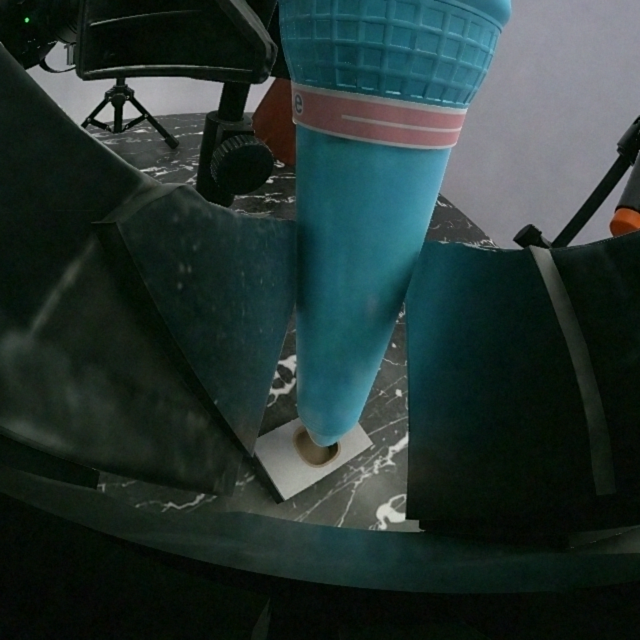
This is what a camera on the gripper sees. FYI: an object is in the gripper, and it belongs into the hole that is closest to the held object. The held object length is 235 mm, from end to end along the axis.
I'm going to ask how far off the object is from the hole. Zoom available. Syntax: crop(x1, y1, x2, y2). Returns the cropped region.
crop(250, 340, 420, 510)
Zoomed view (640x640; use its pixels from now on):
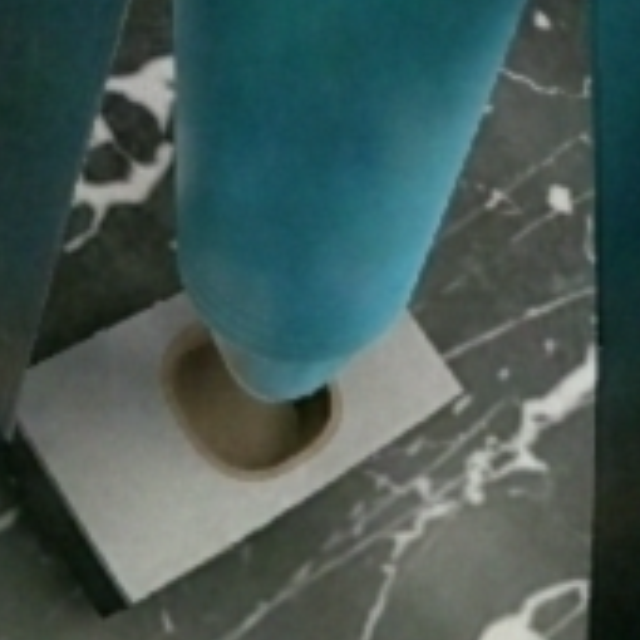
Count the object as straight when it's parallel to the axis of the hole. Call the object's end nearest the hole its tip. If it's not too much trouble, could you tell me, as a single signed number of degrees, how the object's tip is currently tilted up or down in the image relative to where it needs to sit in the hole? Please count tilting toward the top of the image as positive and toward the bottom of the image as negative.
-3°
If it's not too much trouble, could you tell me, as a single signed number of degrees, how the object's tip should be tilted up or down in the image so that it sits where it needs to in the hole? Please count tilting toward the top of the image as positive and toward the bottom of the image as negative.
+3°
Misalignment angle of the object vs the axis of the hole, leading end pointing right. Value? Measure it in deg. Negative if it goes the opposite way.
15
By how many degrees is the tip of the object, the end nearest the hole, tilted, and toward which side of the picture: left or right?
15° to the right
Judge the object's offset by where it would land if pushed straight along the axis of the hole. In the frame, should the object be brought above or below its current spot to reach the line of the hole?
Below
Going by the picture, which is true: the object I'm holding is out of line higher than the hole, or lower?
higher
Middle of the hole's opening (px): [252, 389]
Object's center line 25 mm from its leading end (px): [290, 291]
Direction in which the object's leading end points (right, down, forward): [-0.06, 0.67, 0.74]
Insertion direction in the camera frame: [-0.32, 0.60, 0.73]
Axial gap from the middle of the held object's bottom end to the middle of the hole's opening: 10 mm
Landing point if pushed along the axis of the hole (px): [258, 374]
